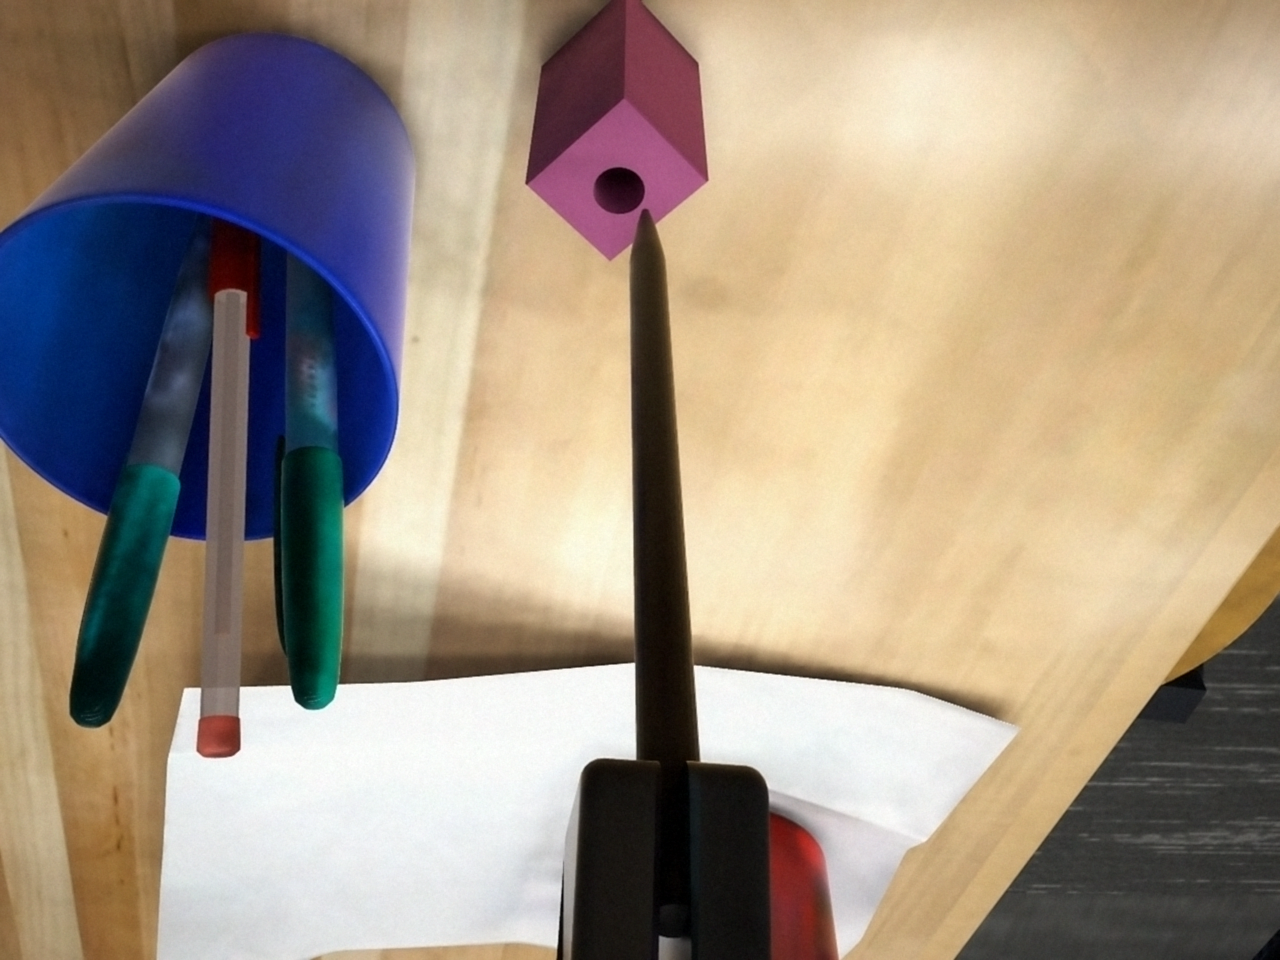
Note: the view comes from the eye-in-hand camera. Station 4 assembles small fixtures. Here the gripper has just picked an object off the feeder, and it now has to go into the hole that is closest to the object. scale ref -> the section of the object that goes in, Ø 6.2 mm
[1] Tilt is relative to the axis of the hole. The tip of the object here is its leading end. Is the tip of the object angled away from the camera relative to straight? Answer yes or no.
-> yes
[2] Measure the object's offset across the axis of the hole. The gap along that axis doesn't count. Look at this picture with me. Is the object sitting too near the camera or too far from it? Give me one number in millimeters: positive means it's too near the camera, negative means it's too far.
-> +9 mm
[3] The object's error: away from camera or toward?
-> Toward the camera.
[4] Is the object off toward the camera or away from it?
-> toward
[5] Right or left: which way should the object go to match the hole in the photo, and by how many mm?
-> Left, 5 mm
